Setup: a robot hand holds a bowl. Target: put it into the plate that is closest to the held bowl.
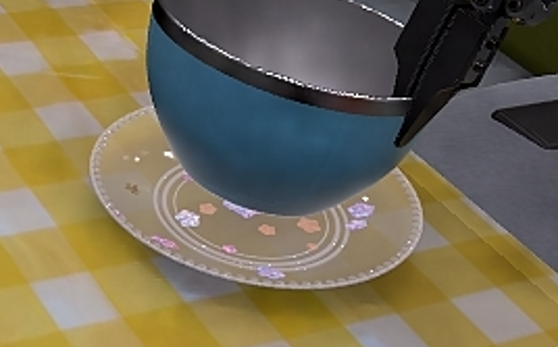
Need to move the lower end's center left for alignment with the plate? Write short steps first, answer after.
Lower end at (255, 174), plate at (257, 182)
Gap along the axis ≈ 7.4 mm
Pushed straight in, it lands at (252, 189)
Its miss has a component of 3.6 px left
Scale that way ≈ 2.36 px/mm
Offset = 3.6 / 2.36 = 1.5 mm
Answer: No

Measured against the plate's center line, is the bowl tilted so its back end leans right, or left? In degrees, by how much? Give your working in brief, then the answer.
Lower end at (255, 174)
50 mm back along its center line: (290, 68)
If it were straight, that would be at (278, 71)
The difference has a component of 11.3 px right
At about 2.48 px/mm, that's 11.3 / 2.48 = 4.6 mm
Its back end leans asin(4.6 / 50) = 5° that way, so its lower end points left
Answer: 5° right

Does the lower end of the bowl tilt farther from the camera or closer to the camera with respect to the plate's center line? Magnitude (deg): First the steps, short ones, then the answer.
Lower end at (255, 174)
50 mm back along its center line: (290, 68)
If it were straight, that would be at (278, 71)
The difference has a component of 6.0 px farther from the camera
At about 1.11 px/mm, that's 6.0 / 1.11 = 5.4 mm
Its back end leans asin(5.4 / 50) = 6° that way, so its lower end points closer to the camera
Answer: 6° closer

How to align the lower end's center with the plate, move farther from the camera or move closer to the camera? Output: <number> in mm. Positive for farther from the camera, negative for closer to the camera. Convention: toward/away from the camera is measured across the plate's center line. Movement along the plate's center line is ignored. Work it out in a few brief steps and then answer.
Lower end at (255, 174), plate at (257, 182)
Gap along the axis ≈ 7.4 mm
Pushed straight in, it lands at (252, 189)
Its miss has a component of 7.9 px closer to the camera
Scale that way ≈ 1.24 px/mm
Offset = 7.9 / 1.24 = 6.4 mm
Answer: +6.4

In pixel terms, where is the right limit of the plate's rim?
(415, 218)

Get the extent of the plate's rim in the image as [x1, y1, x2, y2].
[98, 101, 415, 280]

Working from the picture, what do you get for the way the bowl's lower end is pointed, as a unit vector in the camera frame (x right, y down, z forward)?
[-0.27, 0.89, 0.36]
